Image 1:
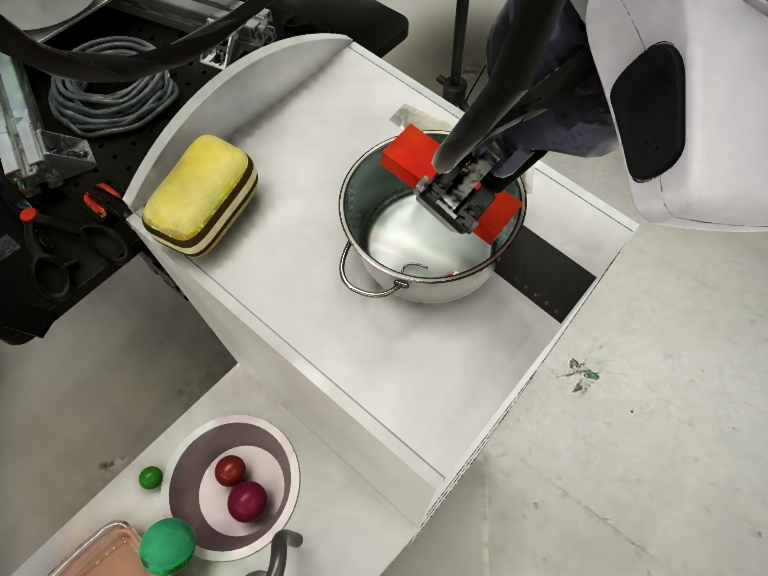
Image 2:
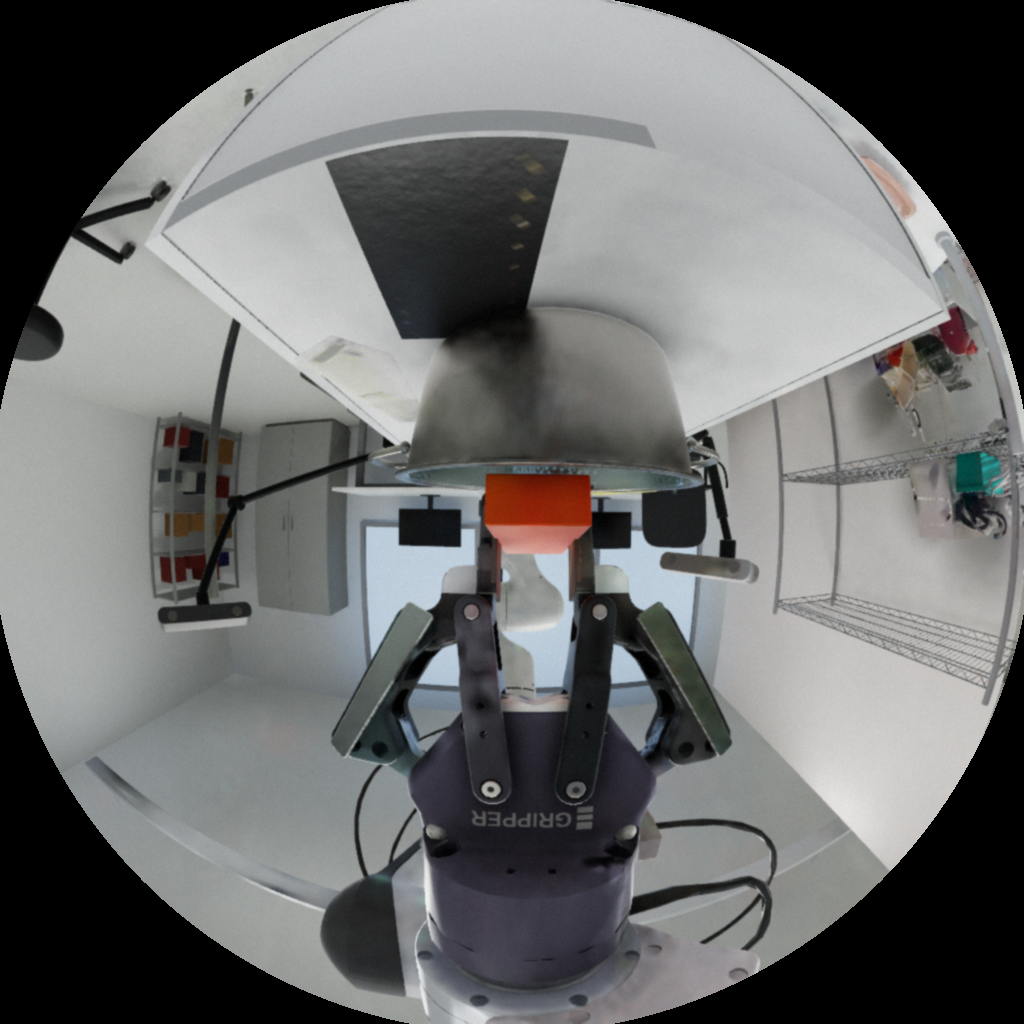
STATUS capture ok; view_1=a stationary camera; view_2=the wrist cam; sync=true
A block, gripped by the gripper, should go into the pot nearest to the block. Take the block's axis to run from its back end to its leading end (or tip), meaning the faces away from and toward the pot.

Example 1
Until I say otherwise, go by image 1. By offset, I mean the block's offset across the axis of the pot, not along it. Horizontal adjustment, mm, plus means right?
-8.7 mm
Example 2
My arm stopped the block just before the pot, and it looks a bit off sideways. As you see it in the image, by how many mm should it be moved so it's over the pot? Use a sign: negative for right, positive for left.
+8.7 mm
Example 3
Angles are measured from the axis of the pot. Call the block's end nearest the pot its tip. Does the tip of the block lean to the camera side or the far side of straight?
It leans to the far side, by 6°.
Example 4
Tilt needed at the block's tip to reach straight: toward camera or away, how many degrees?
Toward, 6°
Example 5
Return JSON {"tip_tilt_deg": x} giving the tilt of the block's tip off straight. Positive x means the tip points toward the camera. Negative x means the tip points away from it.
{"tip_tilt_deg": -6}
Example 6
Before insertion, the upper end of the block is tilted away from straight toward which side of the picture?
Right
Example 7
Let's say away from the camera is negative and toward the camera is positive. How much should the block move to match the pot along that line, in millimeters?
+1.5 mm
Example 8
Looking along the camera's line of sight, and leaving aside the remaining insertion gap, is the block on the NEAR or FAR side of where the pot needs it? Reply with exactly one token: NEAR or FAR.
FAR
